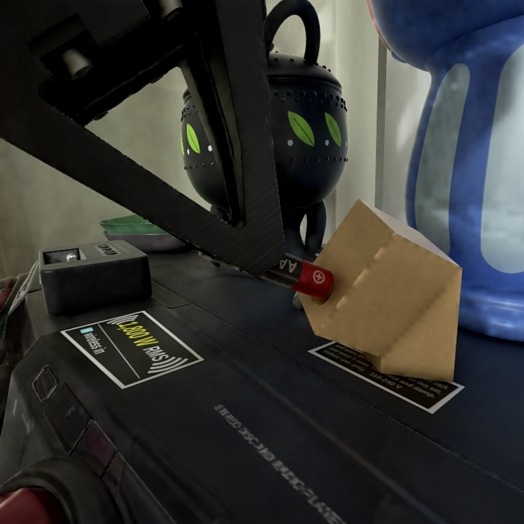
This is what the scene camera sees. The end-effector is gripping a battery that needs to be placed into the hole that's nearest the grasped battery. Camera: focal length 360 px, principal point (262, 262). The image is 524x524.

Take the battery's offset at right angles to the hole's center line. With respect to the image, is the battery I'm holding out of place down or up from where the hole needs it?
up

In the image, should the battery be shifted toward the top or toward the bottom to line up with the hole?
Toward the bottom

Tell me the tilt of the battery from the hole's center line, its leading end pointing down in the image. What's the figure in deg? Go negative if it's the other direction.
-1.4

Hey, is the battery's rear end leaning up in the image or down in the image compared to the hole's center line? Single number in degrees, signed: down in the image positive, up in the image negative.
1.4

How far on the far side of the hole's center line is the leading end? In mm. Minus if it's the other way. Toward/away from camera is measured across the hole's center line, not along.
-3

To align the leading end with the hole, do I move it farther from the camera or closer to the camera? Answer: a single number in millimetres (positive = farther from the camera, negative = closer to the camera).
3

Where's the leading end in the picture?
(327, 285)

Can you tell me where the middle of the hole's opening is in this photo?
(322, 288)

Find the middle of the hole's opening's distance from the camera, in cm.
12.6 cm

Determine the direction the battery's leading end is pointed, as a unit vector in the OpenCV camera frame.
[0.87, 0.33, 0.37]

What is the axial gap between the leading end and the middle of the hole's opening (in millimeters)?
1

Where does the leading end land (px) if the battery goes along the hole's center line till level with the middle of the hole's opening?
(329, 286)

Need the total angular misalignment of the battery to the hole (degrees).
1.5
